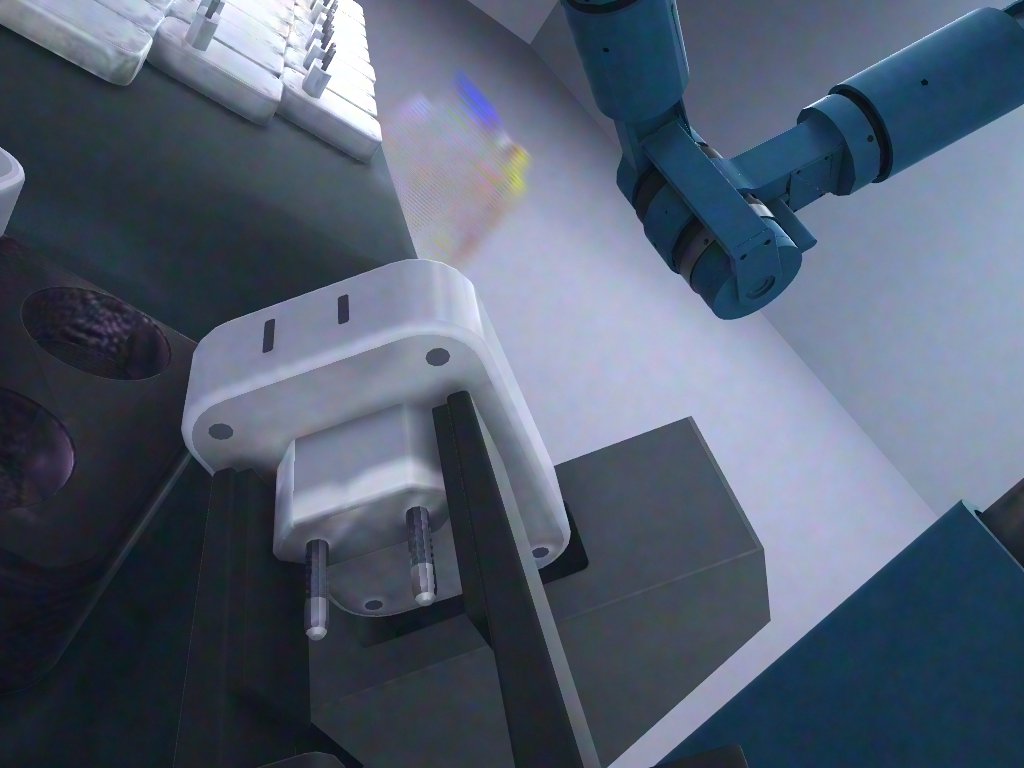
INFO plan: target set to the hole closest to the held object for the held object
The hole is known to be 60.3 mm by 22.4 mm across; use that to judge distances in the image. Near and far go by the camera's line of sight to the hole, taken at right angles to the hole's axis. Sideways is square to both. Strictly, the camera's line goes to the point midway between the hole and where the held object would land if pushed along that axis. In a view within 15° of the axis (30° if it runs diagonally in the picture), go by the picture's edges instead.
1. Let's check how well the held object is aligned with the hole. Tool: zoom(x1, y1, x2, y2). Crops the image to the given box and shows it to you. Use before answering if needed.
zoom(220, 228, 760, 768)
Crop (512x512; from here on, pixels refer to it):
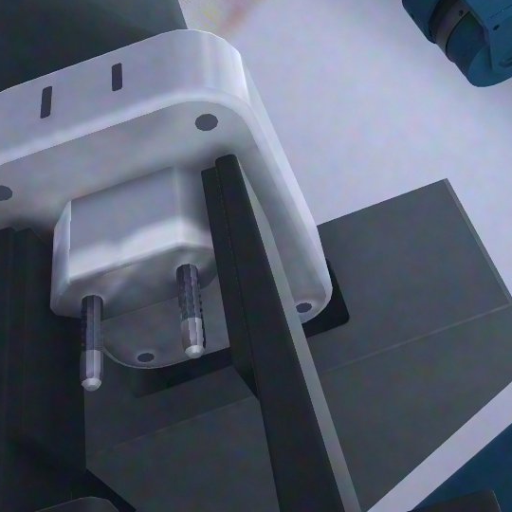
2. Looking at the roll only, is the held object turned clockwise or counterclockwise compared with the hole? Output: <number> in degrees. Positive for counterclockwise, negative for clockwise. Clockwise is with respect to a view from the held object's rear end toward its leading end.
-3.7
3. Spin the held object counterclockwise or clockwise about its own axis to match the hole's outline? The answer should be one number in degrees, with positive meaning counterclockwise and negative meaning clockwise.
3.7
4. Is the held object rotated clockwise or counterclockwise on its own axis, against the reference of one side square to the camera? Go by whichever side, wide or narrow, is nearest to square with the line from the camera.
clockwise
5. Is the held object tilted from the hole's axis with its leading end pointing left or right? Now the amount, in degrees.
1.2° right
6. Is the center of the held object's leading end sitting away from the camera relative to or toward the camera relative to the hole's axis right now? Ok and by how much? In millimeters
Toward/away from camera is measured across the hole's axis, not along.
1.8 mm away
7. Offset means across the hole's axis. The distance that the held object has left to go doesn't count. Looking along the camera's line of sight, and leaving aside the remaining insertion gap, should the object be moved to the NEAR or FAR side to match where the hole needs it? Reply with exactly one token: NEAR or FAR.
NEAR
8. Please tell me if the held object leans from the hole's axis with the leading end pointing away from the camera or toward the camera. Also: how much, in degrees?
0.7° toward
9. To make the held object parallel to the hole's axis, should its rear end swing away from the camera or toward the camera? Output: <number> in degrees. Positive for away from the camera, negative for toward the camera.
-0.7
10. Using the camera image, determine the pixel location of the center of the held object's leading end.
(230, 314)
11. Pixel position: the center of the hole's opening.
(233, 325)
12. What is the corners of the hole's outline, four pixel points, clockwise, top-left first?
(125, 328), (328, 254), (351, 321), (132, 401)
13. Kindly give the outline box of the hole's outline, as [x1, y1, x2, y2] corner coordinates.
[125, 254, 351, 401]
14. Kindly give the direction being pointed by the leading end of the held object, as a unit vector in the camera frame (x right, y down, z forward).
[0.29, 0.65, 0.70]
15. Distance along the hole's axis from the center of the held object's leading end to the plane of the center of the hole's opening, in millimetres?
2.6 mm
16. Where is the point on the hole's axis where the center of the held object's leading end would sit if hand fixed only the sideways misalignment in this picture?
(230, 320)
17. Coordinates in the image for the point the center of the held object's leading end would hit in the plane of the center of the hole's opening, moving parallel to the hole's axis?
(233, 319)
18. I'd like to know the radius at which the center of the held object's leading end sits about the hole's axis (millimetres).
1.9
